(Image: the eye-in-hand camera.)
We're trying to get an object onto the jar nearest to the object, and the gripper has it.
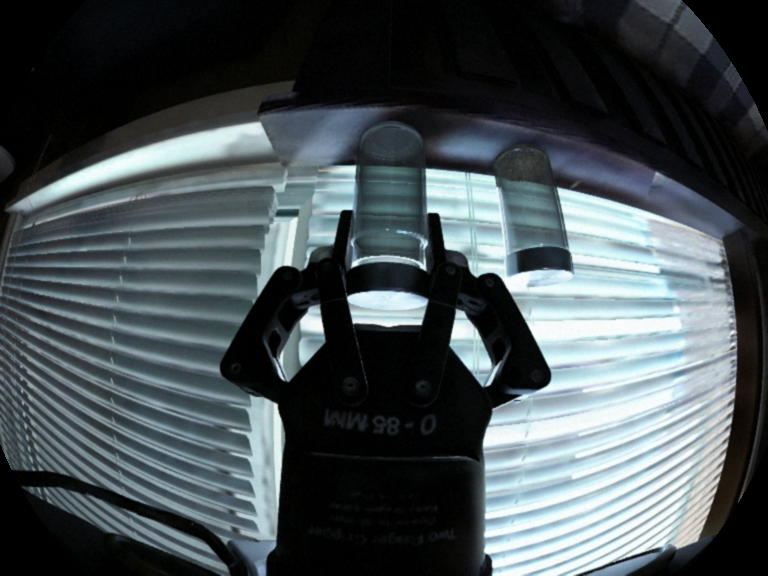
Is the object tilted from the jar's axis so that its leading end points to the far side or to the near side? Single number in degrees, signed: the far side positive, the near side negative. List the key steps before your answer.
If it were straight, the object would be seen about 75° from end-on
It's seen about 72° from end-on
Its rear end leans 75 - 72 = 3° to the near side, so its leading end points to the far side
=> 3
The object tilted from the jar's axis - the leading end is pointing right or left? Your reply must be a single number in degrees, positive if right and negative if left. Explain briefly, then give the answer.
Leading end at [388, 276]
10 mm back along its center line: [387, 294]
If it were straight, that would be at [387, 295]
The difference has a component of 0.0 px left
At about 1.9 px/mm, that's 0.0 / 1.9 = 0.0 mm
Its rear end leans asin(0.0 / 10) = 0° that way
=> 0
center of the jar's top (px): [387, 267]
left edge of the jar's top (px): [351, 266]
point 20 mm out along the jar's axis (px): [386, 304]
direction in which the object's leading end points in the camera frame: [0.04, -0.96, 0.27]
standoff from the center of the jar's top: 5.1 mm
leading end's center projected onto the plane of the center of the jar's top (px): [388, 267]
